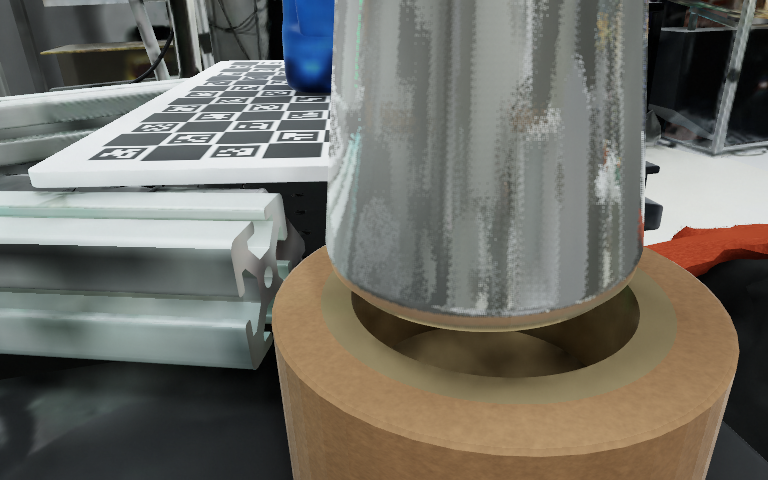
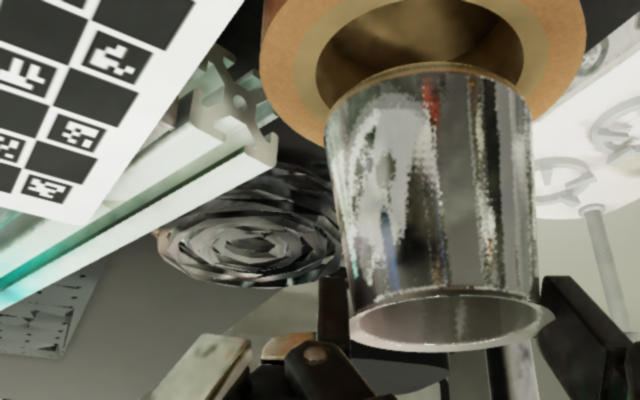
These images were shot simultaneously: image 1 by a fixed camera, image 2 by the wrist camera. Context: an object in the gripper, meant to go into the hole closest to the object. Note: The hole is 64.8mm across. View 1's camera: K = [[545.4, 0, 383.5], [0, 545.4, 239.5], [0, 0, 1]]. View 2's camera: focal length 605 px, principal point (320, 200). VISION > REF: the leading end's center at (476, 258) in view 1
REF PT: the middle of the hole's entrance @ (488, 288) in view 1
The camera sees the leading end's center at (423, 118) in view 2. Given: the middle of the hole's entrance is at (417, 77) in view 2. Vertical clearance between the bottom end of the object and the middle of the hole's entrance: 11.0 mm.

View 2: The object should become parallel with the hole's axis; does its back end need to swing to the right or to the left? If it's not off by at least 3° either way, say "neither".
neither

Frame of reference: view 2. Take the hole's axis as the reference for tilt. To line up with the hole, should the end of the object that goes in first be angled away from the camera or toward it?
away

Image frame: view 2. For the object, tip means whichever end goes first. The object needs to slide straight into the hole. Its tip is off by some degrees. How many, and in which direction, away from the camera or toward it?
2 degrees, toward the camera.

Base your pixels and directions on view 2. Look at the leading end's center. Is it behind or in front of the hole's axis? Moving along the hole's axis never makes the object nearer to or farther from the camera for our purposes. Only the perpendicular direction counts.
Behind

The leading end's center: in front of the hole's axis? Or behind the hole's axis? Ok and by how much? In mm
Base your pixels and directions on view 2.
Behind, 7.3 mm

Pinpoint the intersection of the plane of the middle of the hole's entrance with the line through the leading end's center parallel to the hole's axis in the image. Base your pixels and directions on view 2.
(420, 91)

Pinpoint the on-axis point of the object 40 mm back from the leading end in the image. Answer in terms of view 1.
(478, 65)

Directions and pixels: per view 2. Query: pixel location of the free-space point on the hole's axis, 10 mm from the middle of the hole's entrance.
(419, 101)

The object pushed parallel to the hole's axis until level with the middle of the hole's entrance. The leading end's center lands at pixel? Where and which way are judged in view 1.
(474, 302)
